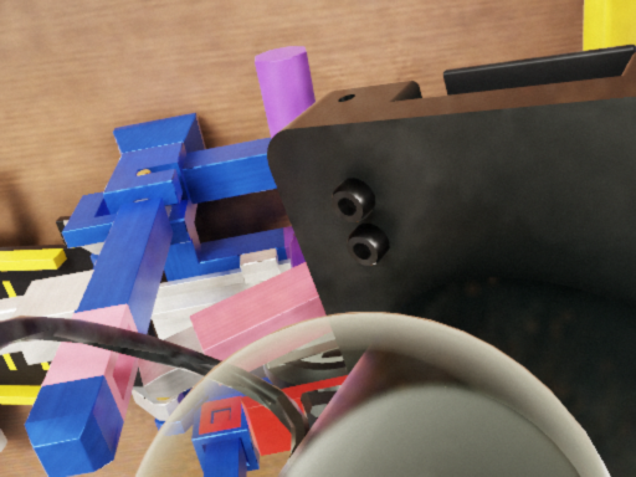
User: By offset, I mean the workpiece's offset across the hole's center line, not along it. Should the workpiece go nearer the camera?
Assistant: Yes
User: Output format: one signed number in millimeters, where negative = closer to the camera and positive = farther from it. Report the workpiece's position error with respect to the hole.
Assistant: 3.1
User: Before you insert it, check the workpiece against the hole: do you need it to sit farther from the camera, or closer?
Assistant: Closer
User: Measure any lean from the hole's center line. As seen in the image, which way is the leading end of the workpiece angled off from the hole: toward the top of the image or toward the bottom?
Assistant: bottom
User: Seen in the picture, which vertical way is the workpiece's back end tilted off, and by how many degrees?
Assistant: Up, 15°
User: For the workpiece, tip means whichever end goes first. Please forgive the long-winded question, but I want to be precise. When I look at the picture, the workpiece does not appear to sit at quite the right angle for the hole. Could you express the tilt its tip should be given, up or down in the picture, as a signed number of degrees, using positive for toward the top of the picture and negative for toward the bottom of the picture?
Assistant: +15°
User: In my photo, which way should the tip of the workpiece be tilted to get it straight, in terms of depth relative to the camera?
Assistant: Away from the camera
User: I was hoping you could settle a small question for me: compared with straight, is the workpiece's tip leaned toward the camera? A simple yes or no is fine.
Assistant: Yes
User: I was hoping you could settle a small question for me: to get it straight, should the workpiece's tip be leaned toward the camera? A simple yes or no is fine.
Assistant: No
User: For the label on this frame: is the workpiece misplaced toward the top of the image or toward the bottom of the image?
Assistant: Bottom
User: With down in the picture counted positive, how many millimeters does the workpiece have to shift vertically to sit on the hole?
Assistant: -4.4 mm
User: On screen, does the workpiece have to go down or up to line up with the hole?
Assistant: Up
